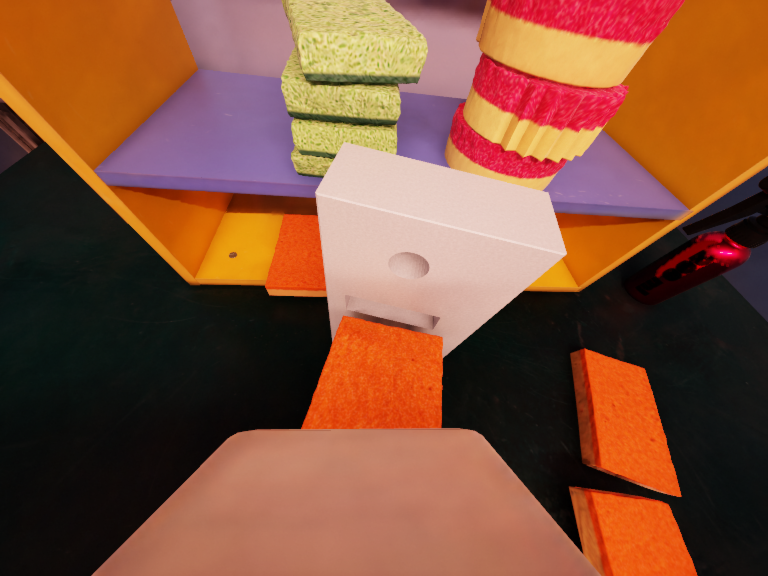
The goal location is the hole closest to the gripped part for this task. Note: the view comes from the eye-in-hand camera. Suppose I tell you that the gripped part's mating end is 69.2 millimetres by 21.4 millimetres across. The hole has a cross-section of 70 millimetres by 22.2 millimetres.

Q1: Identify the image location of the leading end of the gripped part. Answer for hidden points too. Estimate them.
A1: (391, 333)

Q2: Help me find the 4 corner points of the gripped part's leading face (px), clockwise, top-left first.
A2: (344, 313), (444, 336), (435, 351), (344, 329)

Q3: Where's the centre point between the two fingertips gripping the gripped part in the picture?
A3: (358, 476)

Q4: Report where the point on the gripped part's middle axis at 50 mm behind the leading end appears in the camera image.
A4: (376, 408)

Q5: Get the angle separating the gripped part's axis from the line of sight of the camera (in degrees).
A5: 57°

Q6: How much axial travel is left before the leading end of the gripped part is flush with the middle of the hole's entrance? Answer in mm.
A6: 15.9 mm

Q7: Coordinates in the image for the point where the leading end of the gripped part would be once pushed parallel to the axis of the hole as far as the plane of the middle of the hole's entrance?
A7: (395, 313)

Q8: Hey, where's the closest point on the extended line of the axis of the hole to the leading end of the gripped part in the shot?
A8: (387, 333)

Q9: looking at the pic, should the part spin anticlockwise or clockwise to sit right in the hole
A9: clockwise

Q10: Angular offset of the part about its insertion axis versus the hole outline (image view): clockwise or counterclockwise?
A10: counterclockwise

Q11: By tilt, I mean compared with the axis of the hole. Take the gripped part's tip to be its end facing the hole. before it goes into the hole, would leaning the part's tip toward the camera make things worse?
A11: no

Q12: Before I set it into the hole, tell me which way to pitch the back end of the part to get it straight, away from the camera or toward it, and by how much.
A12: Away from the camera by 9°

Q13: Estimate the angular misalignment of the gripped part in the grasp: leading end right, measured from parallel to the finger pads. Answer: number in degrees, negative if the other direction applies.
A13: 12

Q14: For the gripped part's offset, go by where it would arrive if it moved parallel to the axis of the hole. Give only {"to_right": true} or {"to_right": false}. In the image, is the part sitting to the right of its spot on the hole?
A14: {"to_right": true}
